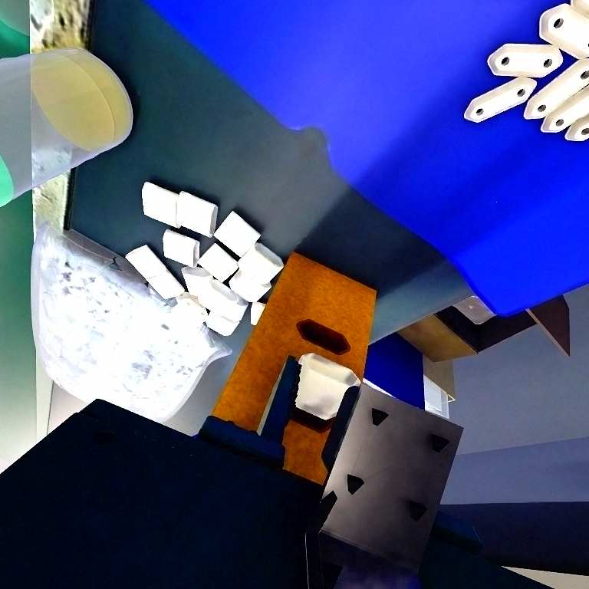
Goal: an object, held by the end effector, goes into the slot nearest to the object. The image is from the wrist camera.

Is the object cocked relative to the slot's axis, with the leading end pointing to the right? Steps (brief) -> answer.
Leading end at (308, 403)
30 mm back along its center line: (330, 370)
If it were straight, that would be at (328, 382)
The difference has a component of 3.4 px to the right
At about 1.73 px/mm, that's 3.4 / 1.73 = 2.0 mm
Its back end leans asin(2.0 / 30) = 4° that way, so its leading end points to the left
Answer: No

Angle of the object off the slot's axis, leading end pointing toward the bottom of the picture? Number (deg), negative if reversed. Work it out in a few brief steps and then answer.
Leading end at (308, 403)
30 mm back along its center line: (330, 370)
If it were straight, that would be at (328, 382)
The difference has a component of 13.2 px toward the top of the picture
At about 1.74 px/mm, that's 13.2 / 1.74 = 7.6 mm
Its back end leans asin(7.6 / 30) = 15° that way, so its leading end points toward the bottom of the picture
Answer: 15

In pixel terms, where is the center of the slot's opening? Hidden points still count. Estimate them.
(303, 408)

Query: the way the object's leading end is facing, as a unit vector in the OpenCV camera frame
[-0.37, 0.77, 0.52]

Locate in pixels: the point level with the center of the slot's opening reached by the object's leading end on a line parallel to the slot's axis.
(303, 409)

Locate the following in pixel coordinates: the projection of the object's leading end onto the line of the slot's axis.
(308, 402)
